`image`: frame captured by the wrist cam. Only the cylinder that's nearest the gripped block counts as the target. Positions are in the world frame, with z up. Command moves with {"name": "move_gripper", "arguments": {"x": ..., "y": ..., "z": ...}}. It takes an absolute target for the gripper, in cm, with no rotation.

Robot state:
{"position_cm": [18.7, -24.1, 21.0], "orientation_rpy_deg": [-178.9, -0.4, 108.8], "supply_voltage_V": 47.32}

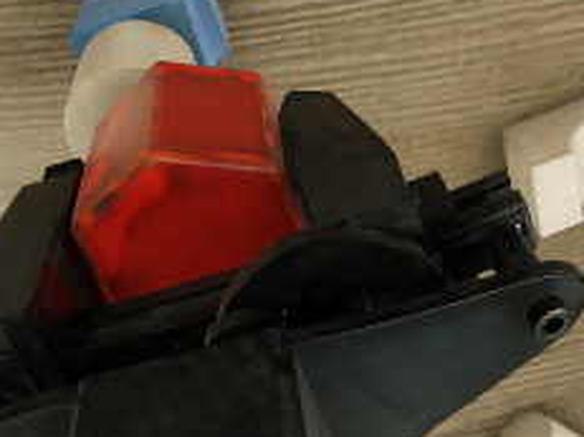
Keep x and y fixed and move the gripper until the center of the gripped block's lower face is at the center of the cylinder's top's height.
{"name": "move_gripper", "arguments": {"x": 18.7, "y": -24.1, "z": 20.9}}

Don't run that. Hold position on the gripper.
{"name": "move_gripper", "arguments": {"x": 18.7, "y": -24.1, "z": 21.0}}
